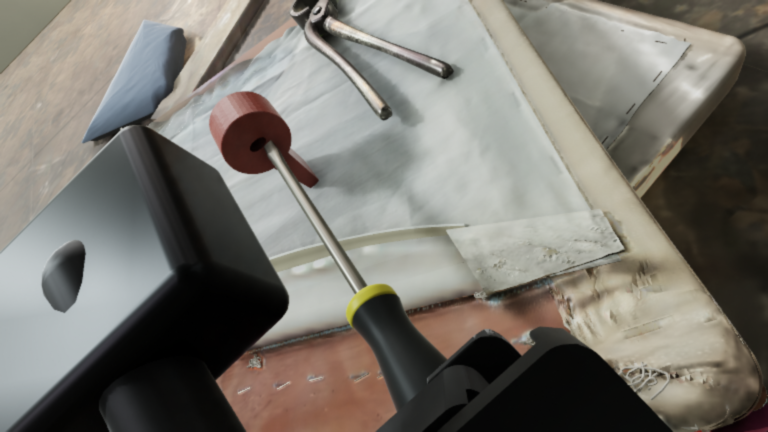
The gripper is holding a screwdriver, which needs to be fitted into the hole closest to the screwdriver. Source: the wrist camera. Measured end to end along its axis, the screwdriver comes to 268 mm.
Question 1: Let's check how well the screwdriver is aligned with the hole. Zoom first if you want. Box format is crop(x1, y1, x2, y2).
crop(220, 110, 320, 210)
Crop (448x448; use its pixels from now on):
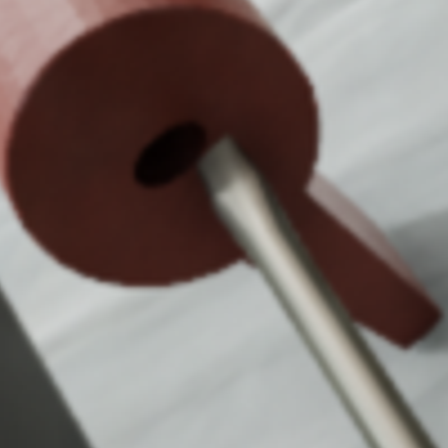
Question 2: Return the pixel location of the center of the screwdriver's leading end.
(212, 151)
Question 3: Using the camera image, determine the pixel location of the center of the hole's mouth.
(170, 155)
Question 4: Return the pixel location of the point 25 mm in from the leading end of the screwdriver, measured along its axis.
(265, 233)
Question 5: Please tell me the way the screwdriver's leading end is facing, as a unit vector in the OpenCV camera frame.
[-0.49, -0.60, 0.64]
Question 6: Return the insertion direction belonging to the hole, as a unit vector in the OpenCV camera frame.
[-0.51, -0.60, 0.62]
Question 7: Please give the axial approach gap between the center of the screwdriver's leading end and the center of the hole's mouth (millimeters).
2.7
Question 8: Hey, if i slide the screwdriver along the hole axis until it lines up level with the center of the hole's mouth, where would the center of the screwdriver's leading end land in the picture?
(207, 143)
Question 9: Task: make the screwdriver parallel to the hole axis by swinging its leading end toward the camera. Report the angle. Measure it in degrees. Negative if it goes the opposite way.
+1
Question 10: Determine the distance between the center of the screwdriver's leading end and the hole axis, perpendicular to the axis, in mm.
6.0
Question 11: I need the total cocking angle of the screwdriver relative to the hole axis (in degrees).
1
